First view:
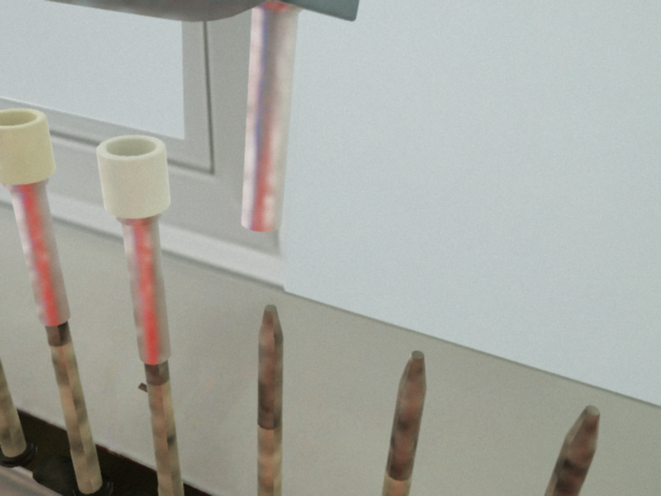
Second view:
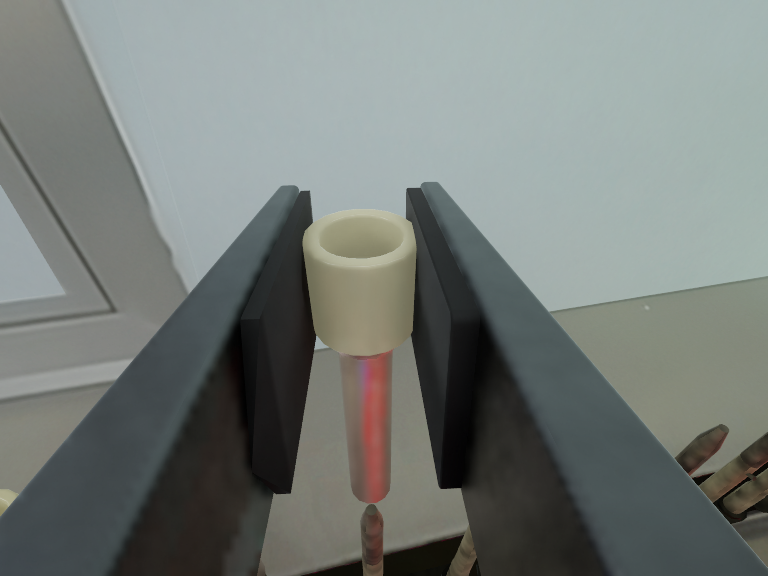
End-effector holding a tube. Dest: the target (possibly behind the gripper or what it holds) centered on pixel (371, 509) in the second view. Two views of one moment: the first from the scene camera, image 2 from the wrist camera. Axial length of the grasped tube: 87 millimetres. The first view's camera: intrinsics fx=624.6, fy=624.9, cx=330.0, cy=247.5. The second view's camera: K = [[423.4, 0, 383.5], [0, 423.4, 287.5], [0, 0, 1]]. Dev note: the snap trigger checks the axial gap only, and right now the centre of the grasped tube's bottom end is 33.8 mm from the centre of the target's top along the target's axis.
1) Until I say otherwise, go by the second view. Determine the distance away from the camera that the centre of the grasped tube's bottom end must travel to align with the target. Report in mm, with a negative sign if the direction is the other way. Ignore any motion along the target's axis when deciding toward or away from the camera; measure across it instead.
5

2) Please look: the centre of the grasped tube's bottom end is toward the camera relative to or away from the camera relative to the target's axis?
toward

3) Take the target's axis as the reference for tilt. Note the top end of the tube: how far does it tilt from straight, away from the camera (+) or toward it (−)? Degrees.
6°

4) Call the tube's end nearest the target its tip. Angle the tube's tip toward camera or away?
away

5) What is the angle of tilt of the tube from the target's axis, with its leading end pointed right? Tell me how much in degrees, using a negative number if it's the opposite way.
0

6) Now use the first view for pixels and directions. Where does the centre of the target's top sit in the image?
(270, 307)

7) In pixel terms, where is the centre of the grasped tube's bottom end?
(261, 223)

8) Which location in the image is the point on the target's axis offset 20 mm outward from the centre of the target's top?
(271, 256)

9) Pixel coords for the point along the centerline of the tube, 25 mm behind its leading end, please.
(266, 142)

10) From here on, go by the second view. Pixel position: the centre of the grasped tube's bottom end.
(370, 483)

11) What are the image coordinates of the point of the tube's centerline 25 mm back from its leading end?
(368, 434)

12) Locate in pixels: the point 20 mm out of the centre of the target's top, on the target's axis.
(370, 486)

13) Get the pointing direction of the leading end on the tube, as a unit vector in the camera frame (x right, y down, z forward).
[0.00, 0.80, 0.60]

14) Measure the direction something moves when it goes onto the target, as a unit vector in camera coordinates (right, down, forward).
[-0.01, 0.73, 0.68]

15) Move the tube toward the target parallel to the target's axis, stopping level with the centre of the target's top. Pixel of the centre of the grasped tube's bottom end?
(371, 523)

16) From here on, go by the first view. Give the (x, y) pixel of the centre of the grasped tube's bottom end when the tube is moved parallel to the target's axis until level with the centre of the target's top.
(261, 314)

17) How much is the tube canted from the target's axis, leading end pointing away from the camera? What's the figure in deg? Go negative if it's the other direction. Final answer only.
-5

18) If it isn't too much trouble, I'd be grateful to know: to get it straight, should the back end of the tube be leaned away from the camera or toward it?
Toward

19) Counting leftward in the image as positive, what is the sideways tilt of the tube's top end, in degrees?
-3°

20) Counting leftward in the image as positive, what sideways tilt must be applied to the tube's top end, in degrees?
3°
